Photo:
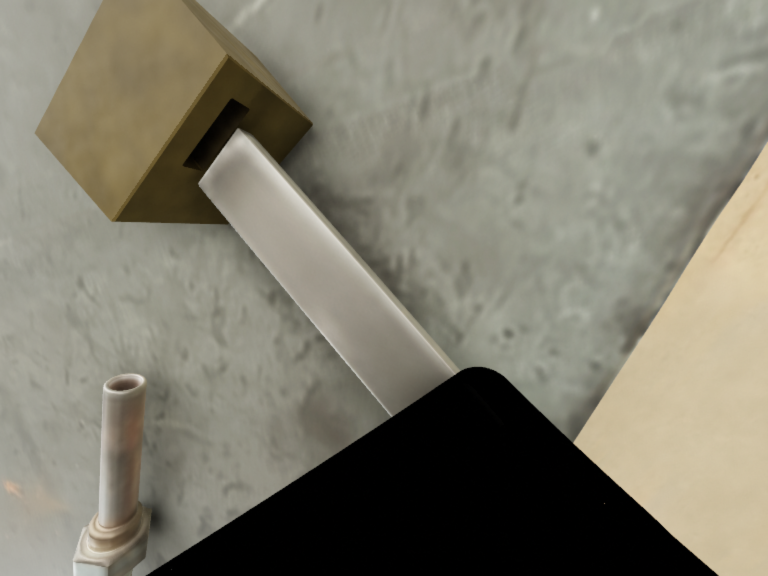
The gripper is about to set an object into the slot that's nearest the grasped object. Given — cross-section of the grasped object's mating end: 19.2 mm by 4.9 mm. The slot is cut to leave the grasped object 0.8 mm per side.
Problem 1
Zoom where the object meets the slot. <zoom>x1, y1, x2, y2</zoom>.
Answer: <zoom>30, 0, 390, 360</zoom>
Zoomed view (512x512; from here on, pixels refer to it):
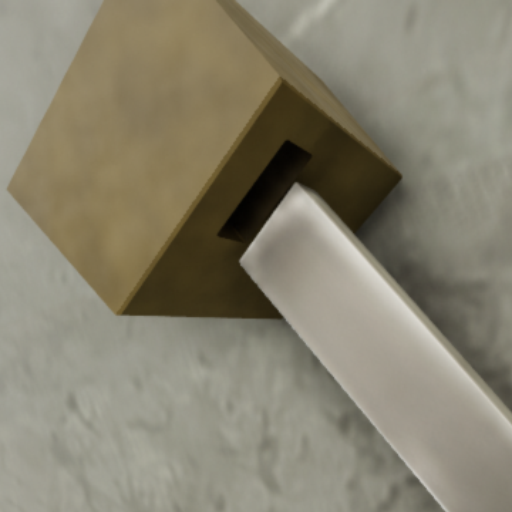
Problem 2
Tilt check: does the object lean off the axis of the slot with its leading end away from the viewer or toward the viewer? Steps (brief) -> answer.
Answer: If it were straight, the object would be seen about 56° from end-on
It's seen about 52° from end-on
Its tail end leans 56 - 52 = 4° toward the viewer, so its leading end points away from the viewer
Answer: away
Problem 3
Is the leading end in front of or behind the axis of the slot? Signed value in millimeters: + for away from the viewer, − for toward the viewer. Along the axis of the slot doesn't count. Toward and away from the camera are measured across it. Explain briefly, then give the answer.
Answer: Leading end at (275, 225), slot at (264, 195)
Gap along the axis ≈ 2.0 mm
Pushed straight in, it lands at (268, 216)
Its miss has a component of 19.3 px away from the viewer
Scale that way ≈ 4.1 px/mm
Offset = 19.3 / 4.1 = 4.7 mm
Answer: 4.7
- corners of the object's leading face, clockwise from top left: (294, 178), (314, 188), (258, 265), (236, 260)
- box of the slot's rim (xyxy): [215, 138, 313, 243]
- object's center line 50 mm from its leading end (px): (452, 430)
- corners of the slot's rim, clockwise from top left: (286, 138), (313, 155), (246, 243), (215, 236)
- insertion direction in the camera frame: [-0.65, -0.76, -0.02]
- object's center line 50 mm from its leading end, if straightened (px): (452, 432)
